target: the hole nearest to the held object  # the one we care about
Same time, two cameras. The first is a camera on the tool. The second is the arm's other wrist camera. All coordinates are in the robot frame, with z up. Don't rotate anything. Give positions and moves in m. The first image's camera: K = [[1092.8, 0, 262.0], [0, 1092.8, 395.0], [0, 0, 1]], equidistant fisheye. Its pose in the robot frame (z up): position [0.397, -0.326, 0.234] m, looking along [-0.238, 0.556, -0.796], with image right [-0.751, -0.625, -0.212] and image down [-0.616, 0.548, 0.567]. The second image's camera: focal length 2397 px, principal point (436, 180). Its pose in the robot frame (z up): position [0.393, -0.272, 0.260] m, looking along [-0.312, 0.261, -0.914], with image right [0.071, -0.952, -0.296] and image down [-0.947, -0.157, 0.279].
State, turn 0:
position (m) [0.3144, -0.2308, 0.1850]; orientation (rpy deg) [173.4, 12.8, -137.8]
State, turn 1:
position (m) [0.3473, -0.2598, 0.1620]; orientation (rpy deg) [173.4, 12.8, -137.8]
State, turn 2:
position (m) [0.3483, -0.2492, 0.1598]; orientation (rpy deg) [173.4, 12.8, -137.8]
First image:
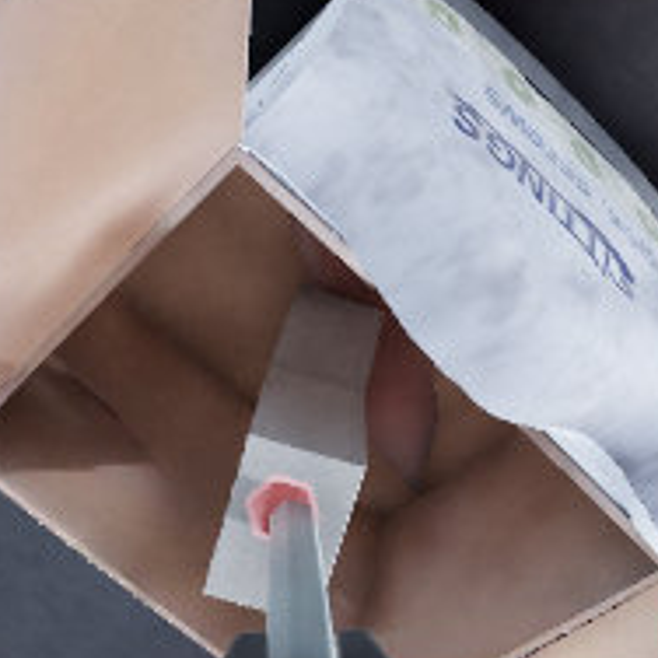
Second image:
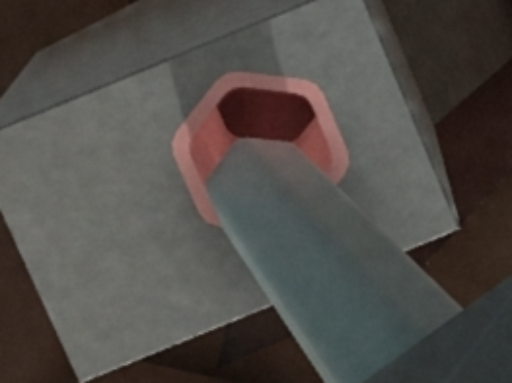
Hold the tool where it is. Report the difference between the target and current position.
[0.0000, 0.0000, 0.0000]
